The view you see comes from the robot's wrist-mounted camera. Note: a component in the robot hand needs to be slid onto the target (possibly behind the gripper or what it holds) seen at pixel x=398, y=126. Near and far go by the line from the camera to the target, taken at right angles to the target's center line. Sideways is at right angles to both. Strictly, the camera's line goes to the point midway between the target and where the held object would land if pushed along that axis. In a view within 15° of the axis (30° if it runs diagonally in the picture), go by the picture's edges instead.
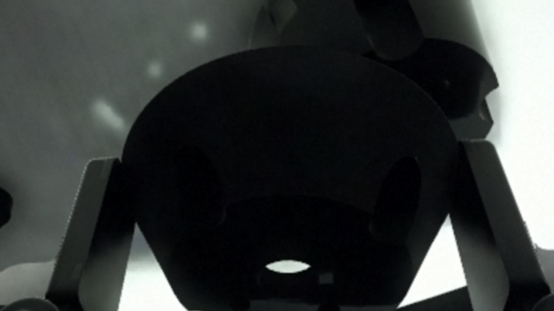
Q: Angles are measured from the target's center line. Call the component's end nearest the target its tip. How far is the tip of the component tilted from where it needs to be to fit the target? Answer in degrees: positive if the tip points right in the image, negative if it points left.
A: +9°
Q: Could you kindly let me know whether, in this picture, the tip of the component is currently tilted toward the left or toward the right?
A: The tip is tilted toward the right.
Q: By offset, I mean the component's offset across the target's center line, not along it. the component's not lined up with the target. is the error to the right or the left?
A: to the left
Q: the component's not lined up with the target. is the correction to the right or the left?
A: to the right
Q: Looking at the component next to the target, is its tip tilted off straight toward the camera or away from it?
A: Its tip is tilted off away from the camera.
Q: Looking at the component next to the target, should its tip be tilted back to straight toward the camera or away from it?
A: Its tip should be tilted back toward the camera.
